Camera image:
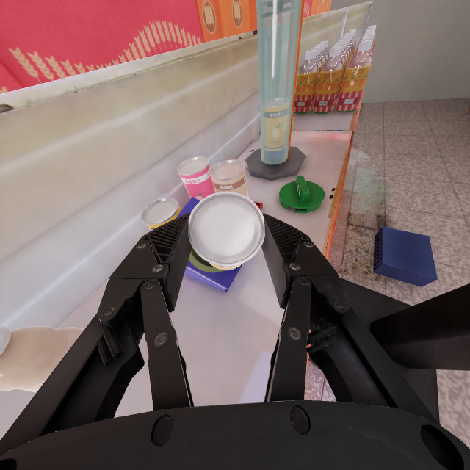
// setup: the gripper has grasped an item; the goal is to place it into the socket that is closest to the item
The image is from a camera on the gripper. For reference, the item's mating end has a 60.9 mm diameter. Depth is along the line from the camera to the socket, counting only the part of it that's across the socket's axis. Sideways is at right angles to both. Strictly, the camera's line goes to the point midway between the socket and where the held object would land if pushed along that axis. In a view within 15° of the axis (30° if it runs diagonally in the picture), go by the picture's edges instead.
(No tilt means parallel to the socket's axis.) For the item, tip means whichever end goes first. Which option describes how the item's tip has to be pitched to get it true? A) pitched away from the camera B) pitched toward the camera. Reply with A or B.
B
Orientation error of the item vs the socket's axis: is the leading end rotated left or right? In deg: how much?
7° right
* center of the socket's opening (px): (214, 242)
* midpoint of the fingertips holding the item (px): (226, 223)
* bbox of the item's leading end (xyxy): [203, 225, 249, 270]
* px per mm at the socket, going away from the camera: 0.7
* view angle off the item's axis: 10°
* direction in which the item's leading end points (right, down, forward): [-0.05, 0.25, 0.97]
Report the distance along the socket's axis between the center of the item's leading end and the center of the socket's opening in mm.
Hard to tell from this far: probably 0 to 19 mm. A closer look would settle it.
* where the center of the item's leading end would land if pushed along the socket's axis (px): (225, 248)
